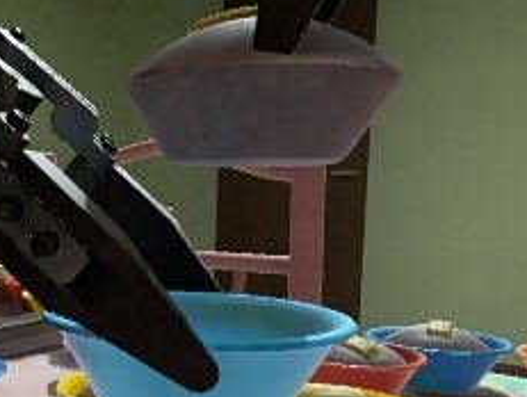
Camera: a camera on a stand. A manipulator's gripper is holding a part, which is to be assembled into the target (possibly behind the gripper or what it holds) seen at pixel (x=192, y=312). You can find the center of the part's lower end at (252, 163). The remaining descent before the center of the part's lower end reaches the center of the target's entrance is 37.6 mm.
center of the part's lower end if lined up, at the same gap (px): (197, 163)
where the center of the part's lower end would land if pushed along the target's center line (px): (246, 314)
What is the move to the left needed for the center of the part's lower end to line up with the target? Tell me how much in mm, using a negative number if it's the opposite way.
13.2
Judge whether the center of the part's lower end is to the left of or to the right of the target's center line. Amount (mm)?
right, 13.2 mm
